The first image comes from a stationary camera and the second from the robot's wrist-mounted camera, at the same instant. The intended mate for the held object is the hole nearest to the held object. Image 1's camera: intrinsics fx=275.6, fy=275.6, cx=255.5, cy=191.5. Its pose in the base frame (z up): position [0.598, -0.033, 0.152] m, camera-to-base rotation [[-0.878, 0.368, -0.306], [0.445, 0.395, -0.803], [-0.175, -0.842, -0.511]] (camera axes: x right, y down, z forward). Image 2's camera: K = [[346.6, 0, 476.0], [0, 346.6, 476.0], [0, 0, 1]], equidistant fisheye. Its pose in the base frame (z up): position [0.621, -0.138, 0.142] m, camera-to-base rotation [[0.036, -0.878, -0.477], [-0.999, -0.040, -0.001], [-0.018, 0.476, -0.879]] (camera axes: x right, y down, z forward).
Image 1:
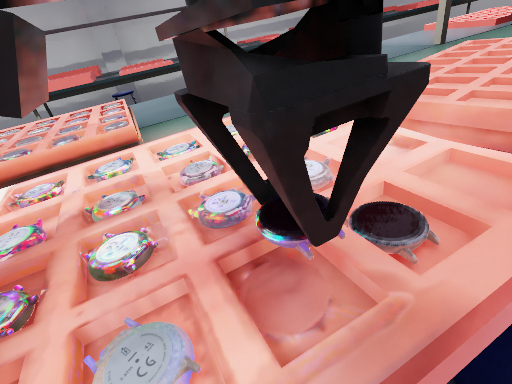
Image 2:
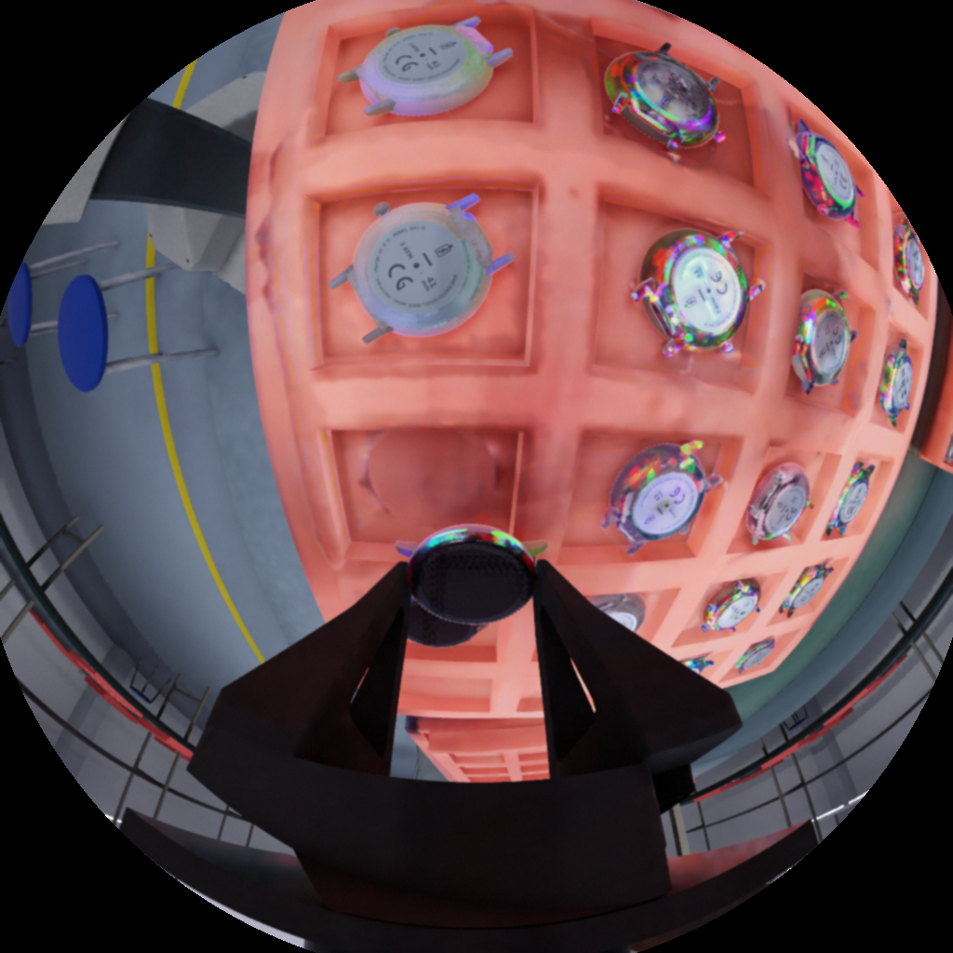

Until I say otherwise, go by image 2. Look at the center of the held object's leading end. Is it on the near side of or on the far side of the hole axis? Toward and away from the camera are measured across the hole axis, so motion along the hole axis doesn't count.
Far side

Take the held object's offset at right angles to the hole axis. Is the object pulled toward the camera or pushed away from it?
pushed

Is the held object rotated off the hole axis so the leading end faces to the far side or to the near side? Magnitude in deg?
1 degree to the far side

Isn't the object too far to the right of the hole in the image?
Yes
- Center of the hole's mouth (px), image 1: [292, 276]
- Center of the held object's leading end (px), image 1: [296, 226]
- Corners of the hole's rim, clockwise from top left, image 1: [217, 261], [299, 221], [390, 296], [281, 370]
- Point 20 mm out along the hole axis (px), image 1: [288, 247]
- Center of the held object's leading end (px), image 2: [472, 565]
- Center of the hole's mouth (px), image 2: [418, 504]
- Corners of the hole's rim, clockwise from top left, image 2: [314, 428], [524, 431], [510, 567], [342, 558]
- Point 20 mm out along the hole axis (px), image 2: [408, 541]
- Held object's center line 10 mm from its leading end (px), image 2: [471, 585]
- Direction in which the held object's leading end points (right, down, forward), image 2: [0.02, -0.46, 0.89]
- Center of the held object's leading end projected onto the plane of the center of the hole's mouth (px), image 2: [473, 545]
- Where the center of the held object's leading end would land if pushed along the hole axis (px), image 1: [298, 241]
